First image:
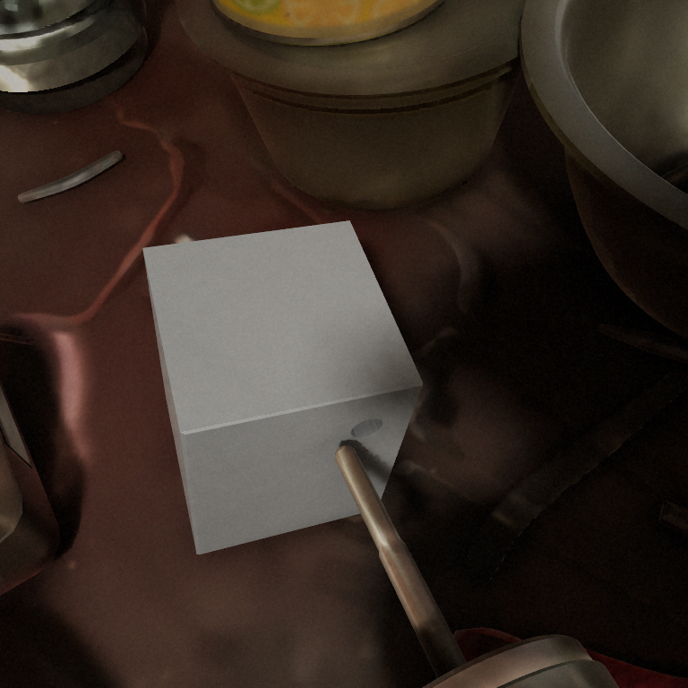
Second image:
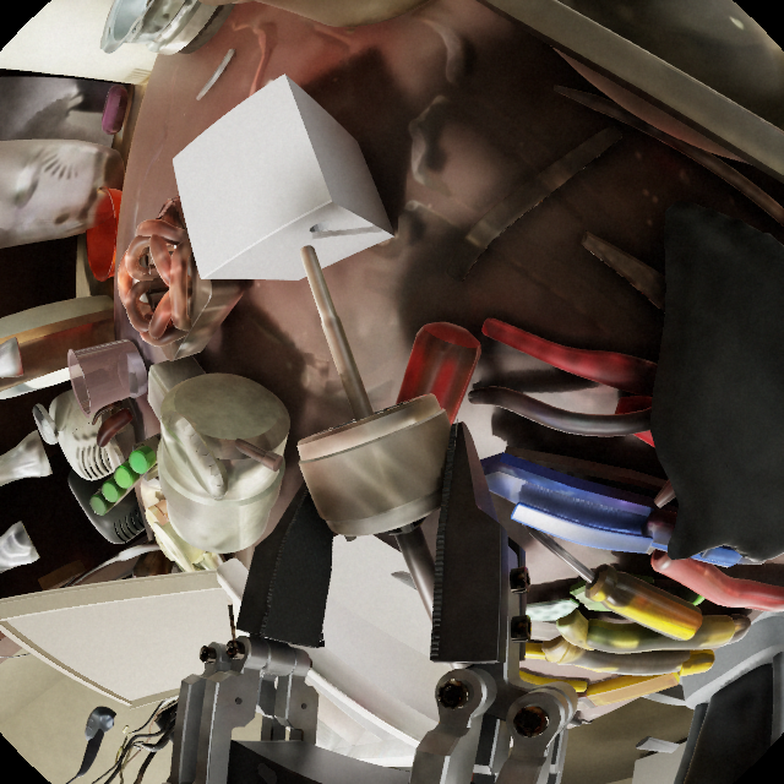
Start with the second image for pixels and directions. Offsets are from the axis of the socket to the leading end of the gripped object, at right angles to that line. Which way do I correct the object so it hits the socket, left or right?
right
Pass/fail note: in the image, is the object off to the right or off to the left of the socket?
Off to the left
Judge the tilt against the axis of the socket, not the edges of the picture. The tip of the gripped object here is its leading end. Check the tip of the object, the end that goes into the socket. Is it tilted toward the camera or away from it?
Away from it
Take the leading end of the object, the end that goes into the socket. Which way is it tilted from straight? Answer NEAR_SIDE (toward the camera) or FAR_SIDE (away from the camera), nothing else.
FAR_SIDE
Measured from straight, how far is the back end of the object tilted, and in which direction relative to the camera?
10.3°, toward the camera
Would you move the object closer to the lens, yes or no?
Yes
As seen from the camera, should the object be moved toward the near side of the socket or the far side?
near
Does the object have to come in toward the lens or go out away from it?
in
